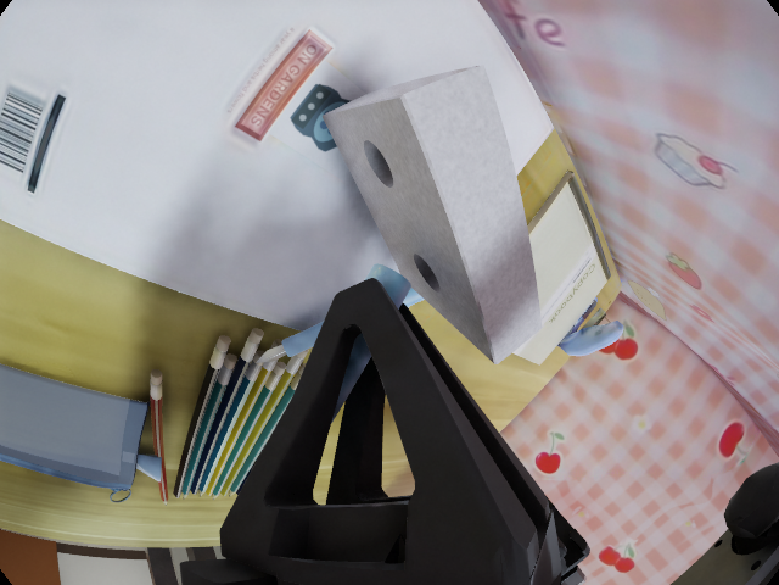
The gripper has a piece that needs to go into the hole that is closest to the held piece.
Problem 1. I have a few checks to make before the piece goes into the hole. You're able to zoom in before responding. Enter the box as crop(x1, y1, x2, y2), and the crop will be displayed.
crop(320, 170, 460, 310)
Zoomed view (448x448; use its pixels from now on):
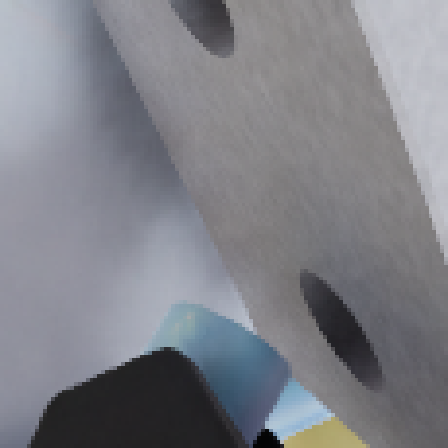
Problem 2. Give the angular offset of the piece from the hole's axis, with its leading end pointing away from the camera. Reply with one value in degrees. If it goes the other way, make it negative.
3
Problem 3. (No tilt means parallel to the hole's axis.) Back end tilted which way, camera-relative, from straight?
Toward the camera.
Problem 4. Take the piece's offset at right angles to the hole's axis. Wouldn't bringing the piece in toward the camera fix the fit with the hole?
No
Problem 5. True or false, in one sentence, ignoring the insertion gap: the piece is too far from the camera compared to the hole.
False, it is not too far from the camera.
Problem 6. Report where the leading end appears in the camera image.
(233, 337)
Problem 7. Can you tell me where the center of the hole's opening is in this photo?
(340, 331)
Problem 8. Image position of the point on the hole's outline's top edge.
(301, 271)
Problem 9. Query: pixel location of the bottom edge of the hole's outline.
(379, 392)
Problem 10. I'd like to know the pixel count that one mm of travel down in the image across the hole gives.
9.7
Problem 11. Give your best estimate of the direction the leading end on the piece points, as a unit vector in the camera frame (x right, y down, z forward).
[0.50, -0.85, 0.16]
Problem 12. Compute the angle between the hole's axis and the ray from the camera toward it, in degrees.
76
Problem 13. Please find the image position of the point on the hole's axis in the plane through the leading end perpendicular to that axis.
(258, 386)
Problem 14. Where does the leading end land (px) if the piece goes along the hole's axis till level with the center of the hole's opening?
(319, 282)
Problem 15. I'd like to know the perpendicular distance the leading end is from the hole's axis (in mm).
6.5
